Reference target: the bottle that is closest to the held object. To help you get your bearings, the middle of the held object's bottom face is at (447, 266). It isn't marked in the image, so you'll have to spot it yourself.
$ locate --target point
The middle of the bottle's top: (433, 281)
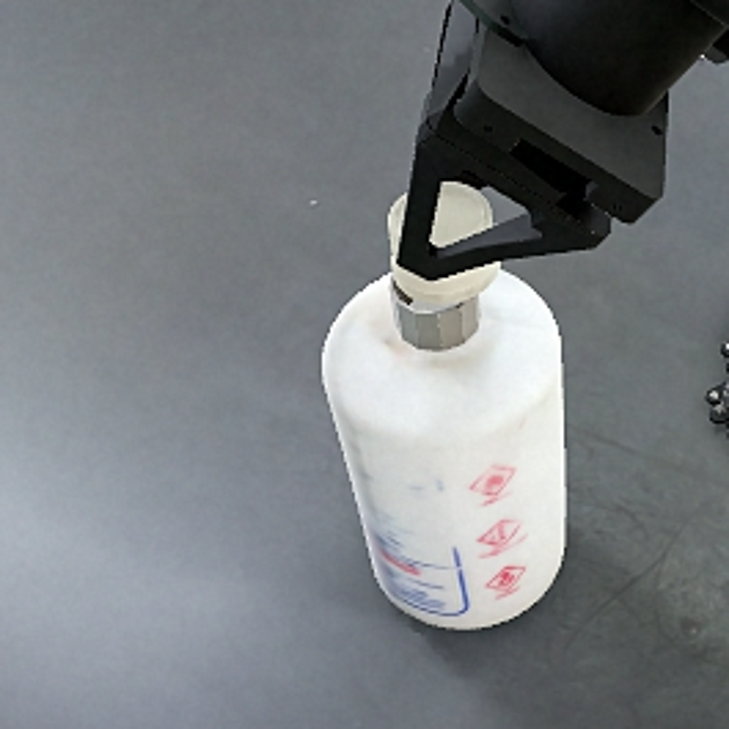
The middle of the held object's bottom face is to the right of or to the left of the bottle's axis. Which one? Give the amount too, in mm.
5.8 mm right
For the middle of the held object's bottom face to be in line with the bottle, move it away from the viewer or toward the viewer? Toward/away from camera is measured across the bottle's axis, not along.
toward
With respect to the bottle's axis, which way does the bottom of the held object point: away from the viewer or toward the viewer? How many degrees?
1 degree toward
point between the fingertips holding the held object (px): (421, 231)
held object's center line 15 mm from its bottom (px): (443, 236)
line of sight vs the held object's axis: 46 degrees
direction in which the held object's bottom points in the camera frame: [-0.01, 0.59, 0.81]
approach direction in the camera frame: [-0.02, 0.58, 0.82]
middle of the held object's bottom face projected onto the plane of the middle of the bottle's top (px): (447, 270)
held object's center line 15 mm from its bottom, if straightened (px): (443, 236)
